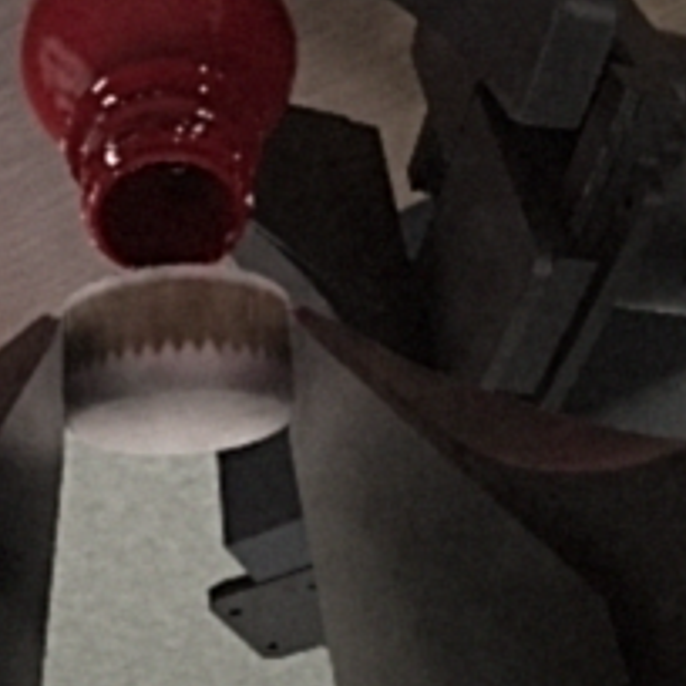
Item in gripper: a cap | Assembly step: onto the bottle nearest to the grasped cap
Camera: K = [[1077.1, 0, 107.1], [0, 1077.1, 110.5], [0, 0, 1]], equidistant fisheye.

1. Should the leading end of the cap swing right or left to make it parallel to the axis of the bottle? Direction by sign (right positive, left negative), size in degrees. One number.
0
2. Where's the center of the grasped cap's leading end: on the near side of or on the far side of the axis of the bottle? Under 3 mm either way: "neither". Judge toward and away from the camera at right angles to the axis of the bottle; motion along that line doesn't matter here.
Near side
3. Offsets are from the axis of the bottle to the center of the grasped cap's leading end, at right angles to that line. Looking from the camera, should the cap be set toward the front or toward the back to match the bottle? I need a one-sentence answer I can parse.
It should be set toward the back.
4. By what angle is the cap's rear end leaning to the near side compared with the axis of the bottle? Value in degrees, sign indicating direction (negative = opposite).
-24
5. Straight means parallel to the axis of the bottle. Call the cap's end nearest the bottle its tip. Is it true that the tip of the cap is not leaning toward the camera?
No
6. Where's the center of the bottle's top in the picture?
[168, 218]
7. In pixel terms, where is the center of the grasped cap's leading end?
[174, 314]
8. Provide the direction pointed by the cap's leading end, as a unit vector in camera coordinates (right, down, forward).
[-0.03, -0.83, 0.56]
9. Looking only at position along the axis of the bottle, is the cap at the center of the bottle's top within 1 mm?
No
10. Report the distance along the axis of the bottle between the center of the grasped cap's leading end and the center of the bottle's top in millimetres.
27 mm
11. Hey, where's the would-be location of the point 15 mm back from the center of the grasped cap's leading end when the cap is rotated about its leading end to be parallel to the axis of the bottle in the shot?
[178, 398]
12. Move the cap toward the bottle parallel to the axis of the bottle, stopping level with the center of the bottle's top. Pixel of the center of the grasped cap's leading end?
[167, 191]
